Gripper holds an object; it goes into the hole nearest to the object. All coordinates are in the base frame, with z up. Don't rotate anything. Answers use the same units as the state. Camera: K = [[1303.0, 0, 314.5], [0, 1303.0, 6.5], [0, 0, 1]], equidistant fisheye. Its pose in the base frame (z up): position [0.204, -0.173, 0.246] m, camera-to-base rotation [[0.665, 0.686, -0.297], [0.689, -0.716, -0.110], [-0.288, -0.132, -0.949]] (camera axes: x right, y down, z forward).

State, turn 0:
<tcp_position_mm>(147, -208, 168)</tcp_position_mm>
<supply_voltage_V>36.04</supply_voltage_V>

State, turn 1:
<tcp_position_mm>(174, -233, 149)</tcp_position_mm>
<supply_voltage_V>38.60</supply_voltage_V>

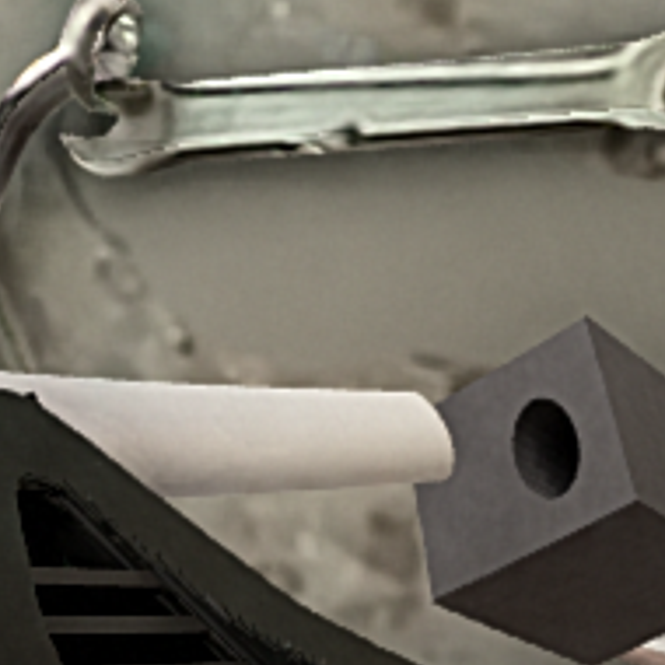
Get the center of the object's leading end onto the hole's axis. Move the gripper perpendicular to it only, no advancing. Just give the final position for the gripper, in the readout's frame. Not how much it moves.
(173, -226, 148)
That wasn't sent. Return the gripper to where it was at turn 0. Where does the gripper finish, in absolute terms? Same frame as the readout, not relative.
(147, -208, 168)
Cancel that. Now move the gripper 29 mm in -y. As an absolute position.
(174, -262, 149)
